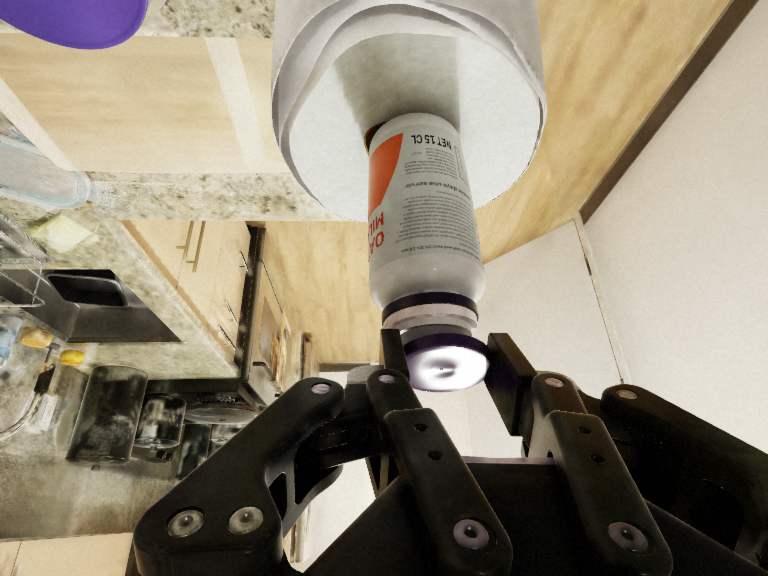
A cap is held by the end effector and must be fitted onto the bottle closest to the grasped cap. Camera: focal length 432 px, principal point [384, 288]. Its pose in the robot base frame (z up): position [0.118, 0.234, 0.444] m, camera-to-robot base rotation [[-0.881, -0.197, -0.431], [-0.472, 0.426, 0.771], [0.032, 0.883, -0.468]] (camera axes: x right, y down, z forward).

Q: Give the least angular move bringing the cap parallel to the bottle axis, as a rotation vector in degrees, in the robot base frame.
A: [-10, -7, 0]
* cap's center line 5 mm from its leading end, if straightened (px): [443, 372]
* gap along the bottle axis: 8 mm
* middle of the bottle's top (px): [431, 339]
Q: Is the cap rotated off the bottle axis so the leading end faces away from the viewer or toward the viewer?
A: away
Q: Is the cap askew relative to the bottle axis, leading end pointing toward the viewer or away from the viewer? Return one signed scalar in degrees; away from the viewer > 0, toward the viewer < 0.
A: 12
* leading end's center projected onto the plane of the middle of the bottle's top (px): [440, 340]
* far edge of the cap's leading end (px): [444, 382]
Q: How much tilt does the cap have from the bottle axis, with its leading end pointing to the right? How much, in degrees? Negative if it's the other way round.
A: 0
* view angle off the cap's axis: 60°
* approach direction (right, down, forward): [-0.03, -0.88, 0.47]
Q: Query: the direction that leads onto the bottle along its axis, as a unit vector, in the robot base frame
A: [0.00, 0.00, -1.00]
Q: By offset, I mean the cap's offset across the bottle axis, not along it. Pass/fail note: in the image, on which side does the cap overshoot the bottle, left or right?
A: Right
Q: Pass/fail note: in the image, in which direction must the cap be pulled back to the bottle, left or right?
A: Left
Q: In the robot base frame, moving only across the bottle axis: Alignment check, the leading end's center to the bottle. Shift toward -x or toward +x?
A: +x
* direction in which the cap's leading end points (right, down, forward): [0.00, -0.77, 0.64]
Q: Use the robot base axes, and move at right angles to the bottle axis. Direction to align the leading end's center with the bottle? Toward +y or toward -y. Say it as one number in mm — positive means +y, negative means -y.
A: 0
